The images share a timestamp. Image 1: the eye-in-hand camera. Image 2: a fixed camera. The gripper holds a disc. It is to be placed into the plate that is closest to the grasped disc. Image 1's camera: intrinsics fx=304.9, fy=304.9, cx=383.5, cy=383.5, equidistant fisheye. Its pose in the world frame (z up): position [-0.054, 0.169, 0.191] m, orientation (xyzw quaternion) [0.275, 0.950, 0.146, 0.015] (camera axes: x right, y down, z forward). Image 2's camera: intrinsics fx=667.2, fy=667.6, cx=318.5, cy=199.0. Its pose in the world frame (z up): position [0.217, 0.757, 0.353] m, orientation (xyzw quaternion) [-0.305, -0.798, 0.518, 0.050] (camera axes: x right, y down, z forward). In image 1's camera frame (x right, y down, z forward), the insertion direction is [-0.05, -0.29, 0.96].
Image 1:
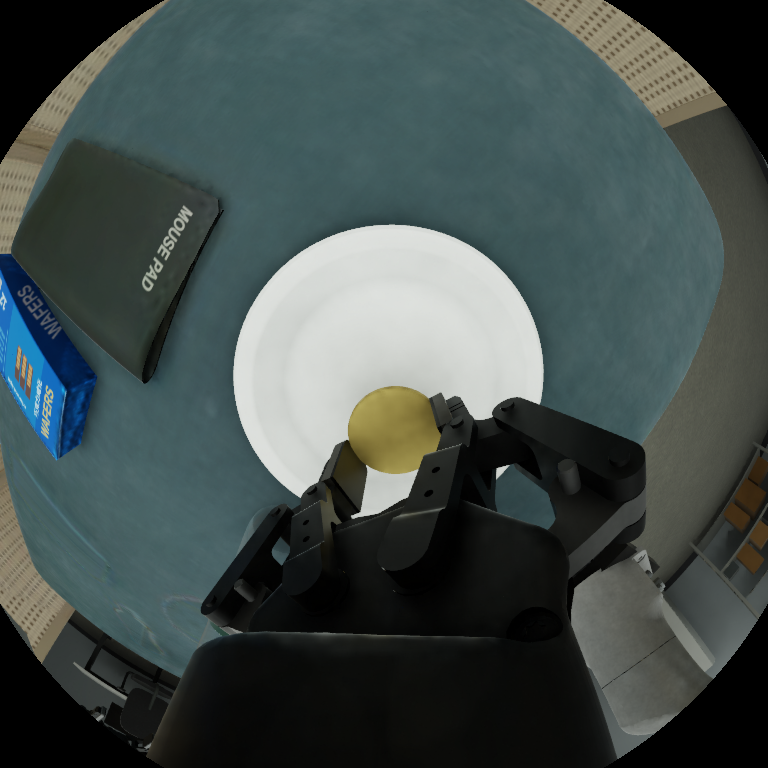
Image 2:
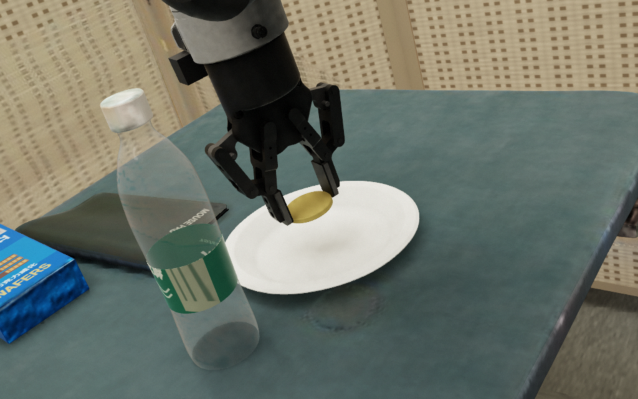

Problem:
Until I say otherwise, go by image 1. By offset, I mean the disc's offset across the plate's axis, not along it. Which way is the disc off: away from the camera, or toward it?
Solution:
away

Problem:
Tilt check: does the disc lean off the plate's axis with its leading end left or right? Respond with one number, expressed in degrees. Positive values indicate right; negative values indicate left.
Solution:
5.7

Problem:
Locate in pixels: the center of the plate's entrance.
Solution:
[394, 397]

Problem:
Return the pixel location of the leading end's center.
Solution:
[395, 429]

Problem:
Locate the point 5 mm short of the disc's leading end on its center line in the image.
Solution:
[395, 434]

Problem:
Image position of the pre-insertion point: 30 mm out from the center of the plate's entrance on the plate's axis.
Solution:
[399, 416]

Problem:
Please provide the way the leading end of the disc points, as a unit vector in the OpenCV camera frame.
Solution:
[0.05, -0.30, 0.95]

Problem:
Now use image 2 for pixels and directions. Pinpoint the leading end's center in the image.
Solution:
[309, 209]

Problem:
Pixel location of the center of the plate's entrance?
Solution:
[318, 228]

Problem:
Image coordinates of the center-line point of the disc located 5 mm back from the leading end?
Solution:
[307, 205]

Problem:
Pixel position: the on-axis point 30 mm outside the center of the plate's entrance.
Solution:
[310, 203]

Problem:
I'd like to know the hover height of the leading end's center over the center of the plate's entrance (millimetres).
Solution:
28.3 mm

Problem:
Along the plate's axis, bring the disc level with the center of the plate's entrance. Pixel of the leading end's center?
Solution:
[316, 233]

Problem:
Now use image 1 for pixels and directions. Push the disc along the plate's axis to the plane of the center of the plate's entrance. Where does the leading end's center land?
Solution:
[391, 410]

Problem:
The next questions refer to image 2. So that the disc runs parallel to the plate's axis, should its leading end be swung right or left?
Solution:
Left
